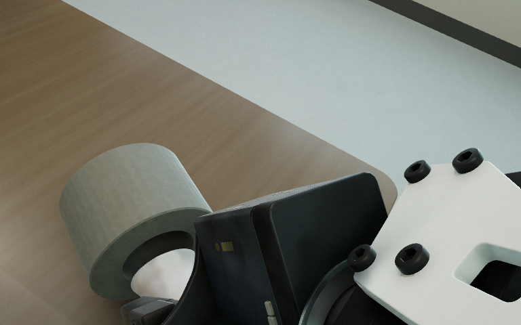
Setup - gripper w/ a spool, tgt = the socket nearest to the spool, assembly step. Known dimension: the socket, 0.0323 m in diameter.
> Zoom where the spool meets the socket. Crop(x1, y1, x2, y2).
crop(80, 185, 220, 325)
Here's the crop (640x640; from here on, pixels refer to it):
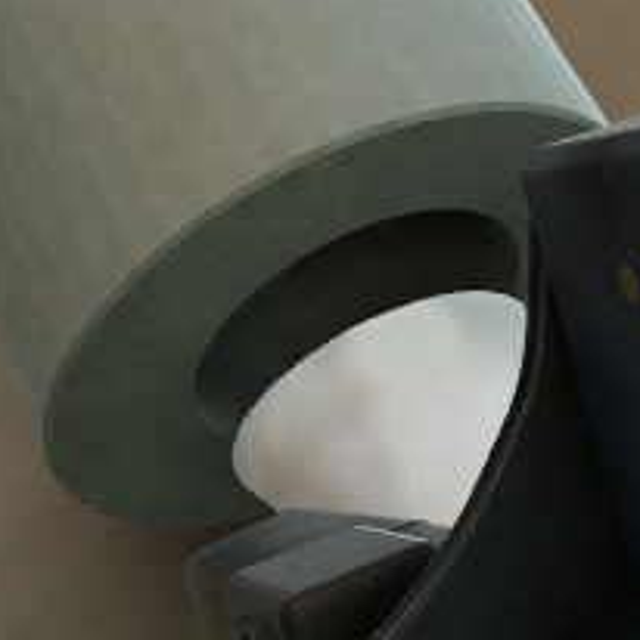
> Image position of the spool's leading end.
[384, 389]
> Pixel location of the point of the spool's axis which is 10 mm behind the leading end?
[430, 480]
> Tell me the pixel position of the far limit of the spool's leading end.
[415, 445]
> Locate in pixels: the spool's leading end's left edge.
[235, 470]
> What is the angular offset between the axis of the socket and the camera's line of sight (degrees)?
60.2
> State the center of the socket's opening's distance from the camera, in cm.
21.2 cm
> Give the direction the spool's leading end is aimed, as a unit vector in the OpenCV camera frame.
[-0.51, -0.70, 0.49]
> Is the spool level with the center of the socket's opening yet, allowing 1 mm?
No
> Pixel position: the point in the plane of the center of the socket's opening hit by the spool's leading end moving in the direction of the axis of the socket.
[358, 340]
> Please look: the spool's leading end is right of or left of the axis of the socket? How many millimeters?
1 mm left
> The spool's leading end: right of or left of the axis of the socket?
Left
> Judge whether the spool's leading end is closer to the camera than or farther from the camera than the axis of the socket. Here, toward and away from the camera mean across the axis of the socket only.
Farther
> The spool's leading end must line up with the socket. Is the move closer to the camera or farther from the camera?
Closer
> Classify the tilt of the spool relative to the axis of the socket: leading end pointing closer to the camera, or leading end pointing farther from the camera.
Closer
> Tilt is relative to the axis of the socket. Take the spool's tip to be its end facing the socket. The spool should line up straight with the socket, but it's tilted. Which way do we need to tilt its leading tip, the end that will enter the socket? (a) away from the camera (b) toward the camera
a
